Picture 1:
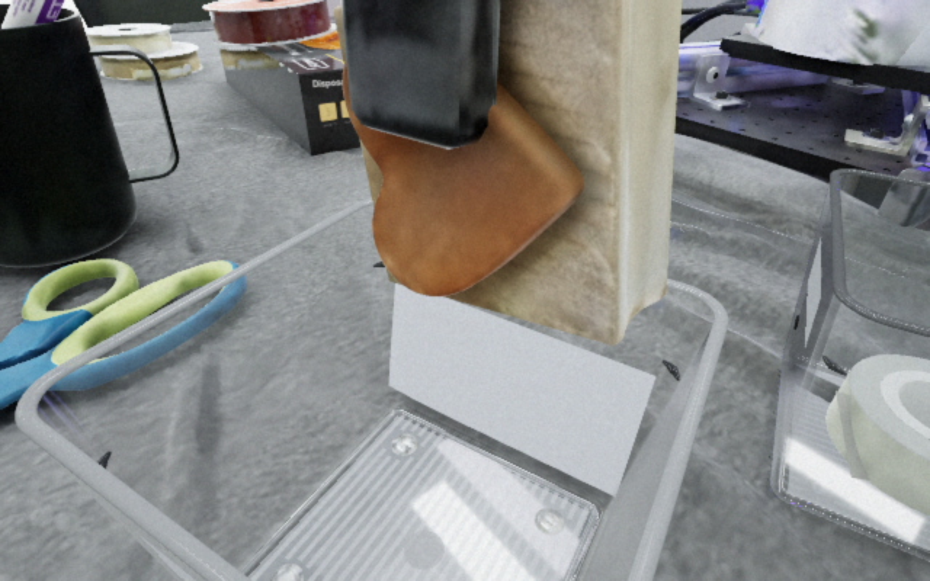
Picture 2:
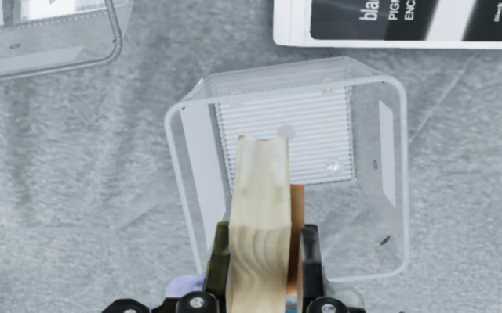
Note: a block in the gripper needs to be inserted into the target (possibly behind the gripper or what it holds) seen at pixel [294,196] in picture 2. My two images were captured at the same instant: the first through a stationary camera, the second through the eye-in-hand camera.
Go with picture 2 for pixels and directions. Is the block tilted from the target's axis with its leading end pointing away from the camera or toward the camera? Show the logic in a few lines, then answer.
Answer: If it were straight, the block would be seen about 28° from end-on
It's seen about 40° from end-on
Its rear end leans 40 - 28 = 12° away from the camera, so its leading end points toward the camera
Final answer: Toward
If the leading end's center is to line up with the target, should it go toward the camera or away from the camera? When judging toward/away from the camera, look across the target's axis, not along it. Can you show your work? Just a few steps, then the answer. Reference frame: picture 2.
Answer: Picture 2: leading end at (261, 184), target at (294, 196)
Picture 1: leading end at (514, 288), target at (419, 341)
Let g be the gap along the axis, d the offset away from picture 2's camera, and s the offset to the right in picture 2
s ≈ -13.5 mm
In picture 2 it looks -6.5 mm out along the axis: 0.49 g + 0.87 d + 0.05 s = -6.5
In picture 1 it looks 9.4 mm out along the axis: 0.76 g + 0.41 d - 0.5 s = 9.4
Solving: g = 10.2 mm, d = -12.4 mm
Final answer: Away
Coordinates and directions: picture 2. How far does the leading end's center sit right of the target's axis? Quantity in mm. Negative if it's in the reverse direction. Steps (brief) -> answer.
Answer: Leading end at (261, 184), target at (294, 196)
Gap along the axis ≈ 10.0 mm
Pushed straight in, it lands at (261, 173)
Its miss has a component of 30.8 px left
Scale that way ≈ 2.28 px/mm
Offset = 30.8 / 2.28 = 13.5 mm
Final answer: -13.5
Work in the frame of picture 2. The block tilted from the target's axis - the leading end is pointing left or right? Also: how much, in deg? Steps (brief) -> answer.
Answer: Leading end at (261, 184)
50 mm back along its center line: (257, 277)
If it were straight, that would be at (262, 254)
The difference has a component of 6.6 px left
At about 2.96 px/mm, that's 6.6 / 2.96 = 2.2 mm
Its rear end leans asin(2.2 / 50) = 3° that way, so its leading end points right
Final answer: Right, 3 degrees
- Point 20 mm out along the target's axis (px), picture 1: (417, 251)
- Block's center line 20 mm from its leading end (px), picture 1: (506, 184)
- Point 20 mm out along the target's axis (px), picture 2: (296, 220)
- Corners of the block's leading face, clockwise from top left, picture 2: (237, 134), (288, 135), (282, 228), (238, 226)
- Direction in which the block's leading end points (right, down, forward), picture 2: [0.04, -0.60, 0.80]
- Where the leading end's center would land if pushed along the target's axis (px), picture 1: (510, 329)
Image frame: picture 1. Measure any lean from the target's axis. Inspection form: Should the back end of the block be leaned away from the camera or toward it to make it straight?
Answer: The back end should be leaned 9° toward the camera.
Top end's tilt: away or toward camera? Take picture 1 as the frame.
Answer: away
